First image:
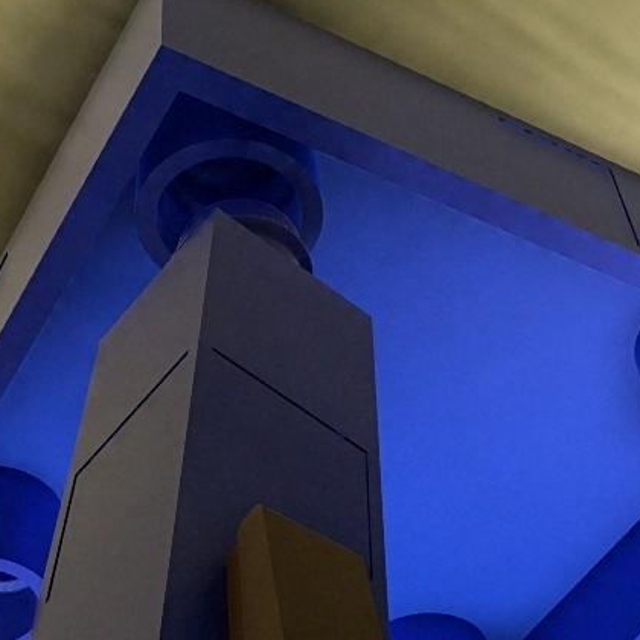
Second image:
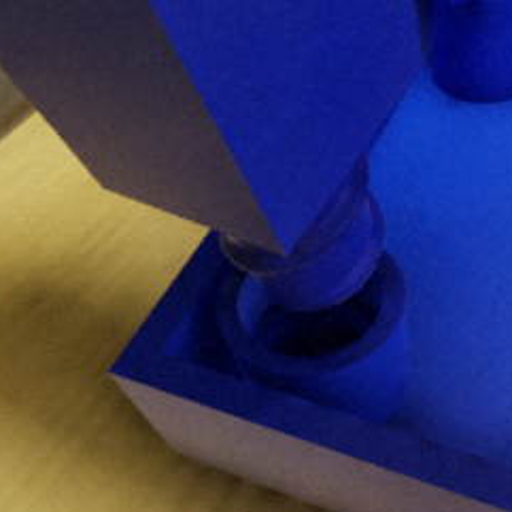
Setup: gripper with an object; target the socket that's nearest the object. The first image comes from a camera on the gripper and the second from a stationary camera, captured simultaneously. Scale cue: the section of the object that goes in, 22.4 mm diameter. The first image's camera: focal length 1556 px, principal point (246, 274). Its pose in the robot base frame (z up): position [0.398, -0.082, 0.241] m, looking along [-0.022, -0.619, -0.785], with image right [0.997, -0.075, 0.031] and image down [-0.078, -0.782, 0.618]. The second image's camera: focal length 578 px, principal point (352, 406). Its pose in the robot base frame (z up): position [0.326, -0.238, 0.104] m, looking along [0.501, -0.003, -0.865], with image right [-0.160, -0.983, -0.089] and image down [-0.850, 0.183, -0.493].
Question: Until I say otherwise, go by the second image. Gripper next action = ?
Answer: Swing the object's tail end 10° right and 3° farther from the camera, pivoting on its leading end. Shift the object 2.5 mm left and 1.5 mm closer to the camera. Then slide it straight in.
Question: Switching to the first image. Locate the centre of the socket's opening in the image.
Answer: (229, 217)
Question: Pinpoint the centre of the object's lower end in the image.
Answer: (240, 250)
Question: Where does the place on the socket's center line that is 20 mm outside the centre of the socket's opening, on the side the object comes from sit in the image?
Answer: (231, 292)
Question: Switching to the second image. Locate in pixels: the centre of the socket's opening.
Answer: (310, 296)
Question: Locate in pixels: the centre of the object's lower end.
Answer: (318, 260)
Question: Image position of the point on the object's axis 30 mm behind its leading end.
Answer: (240, 93)
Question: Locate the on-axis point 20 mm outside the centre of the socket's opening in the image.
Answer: (287, 199)
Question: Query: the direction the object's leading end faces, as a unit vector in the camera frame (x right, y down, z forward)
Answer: [0.24, 0.40, 0.88]
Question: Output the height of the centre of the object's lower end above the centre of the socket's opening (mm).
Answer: 6.1 mm
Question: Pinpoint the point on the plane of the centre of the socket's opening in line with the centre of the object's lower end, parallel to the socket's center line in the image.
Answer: (323, 286)
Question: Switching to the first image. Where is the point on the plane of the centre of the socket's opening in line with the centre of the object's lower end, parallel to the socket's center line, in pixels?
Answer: (239, 228)
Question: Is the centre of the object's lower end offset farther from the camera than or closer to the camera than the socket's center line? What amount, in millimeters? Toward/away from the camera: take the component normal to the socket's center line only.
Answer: Farther, 2.4 mm
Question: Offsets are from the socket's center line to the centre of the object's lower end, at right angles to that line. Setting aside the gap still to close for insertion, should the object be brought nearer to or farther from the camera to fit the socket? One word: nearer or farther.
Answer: nearer
